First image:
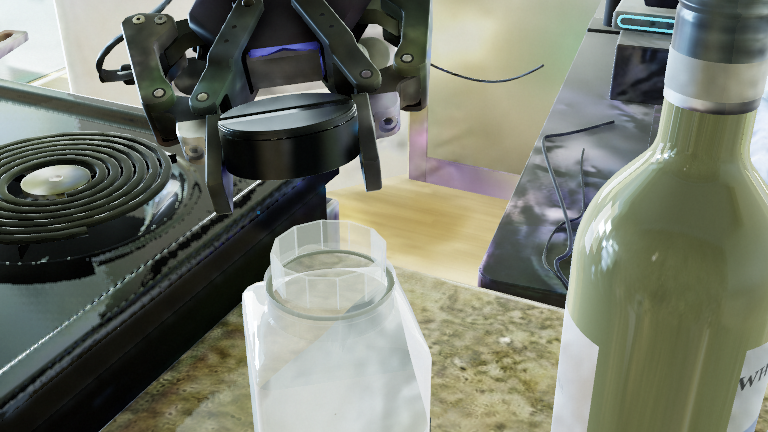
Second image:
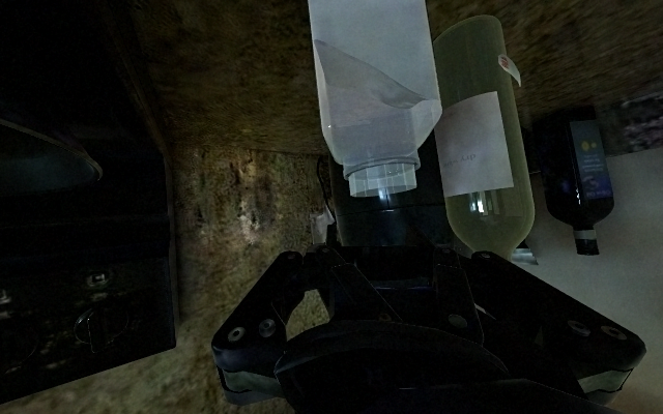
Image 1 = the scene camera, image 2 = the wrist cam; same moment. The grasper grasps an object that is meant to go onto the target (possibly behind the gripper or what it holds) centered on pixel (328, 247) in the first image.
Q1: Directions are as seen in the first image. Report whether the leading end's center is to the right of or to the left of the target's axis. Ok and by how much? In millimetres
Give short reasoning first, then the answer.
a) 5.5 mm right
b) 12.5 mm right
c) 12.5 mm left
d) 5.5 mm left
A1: Leading end at (293, 156), target at (328, 247)
Gap along the axis ≈ 39.0 mm
Pushed straight on, it lands at (298, 239)
Its miss has a component of 29.6 px to the left
Scale that way ≈ 2.37 px/mm
Offset = 29.6 / 2.37 = 12.5 mm
Final answer: c
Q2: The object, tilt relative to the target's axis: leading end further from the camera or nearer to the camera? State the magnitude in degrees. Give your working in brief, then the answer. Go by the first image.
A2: Leading end at (293, 156)
10 mm back along its center line: (290, 133)
If it were straight, that would be at (292, 134)
The difference has a component of 1.3 px further from the camera
At about 1.0 px/mm, that's 1.3 / 1.0 = 1.3 mm
Its back end leans asin(1.3 / 10) = 7° that way, so its leading end points nearer to the camera
Final answer: Nearer, 7°
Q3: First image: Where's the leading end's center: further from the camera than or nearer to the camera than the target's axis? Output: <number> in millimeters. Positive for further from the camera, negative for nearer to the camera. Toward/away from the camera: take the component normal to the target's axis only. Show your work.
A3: The first image: leading end at (293, 156), target at (328, 247)
The second image: leading end at (375, 246), target at (383, 191)
Let g be the gap along the axis, d the offset away from the first image's camera, and s the offset to the right in the first image
s ≈ -12.5 mm
In the first image it looks 37.3 mm out along the axis: 0.86 g + 0.52 d + 0.01 s = 37.3
In the second image it looks 37.5 mm out along the axis: 0.99 g - 0.11 d + 0.03 s = 37.5
Solving: g = 39.1 mm, d = 7.3 mm
Final answer: 7.3
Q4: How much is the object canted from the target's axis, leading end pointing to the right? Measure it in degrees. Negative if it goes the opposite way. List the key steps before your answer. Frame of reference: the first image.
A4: Leading end at (293, 156)
10 mm back along its center line: (290, 133)
If it were straight, that would be at (292, 134)
The difference has a component of 2.3 px to the left
At about 2.52 px/mm, that's 2.3 / 2.52 = 0.9 mm
Its back end leans asin(0.9 / 10) = 5° that way, so its leading end points to the right
Final answer: 5
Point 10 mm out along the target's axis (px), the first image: (328, 227)
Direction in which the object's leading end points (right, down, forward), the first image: [0.11, 0.92, 0.38]
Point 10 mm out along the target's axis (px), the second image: (384, 204)
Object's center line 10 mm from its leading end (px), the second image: (376, 261)
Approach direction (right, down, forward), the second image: [-0.11, -0.99, 0.08]
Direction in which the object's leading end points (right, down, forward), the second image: [-0.01, -0.98, 0.20]
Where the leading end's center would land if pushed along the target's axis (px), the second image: (368, 192)
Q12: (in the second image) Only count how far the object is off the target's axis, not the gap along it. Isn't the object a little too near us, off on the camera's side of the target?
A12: Yes
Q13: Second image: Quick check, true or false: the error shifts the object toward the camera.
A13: True
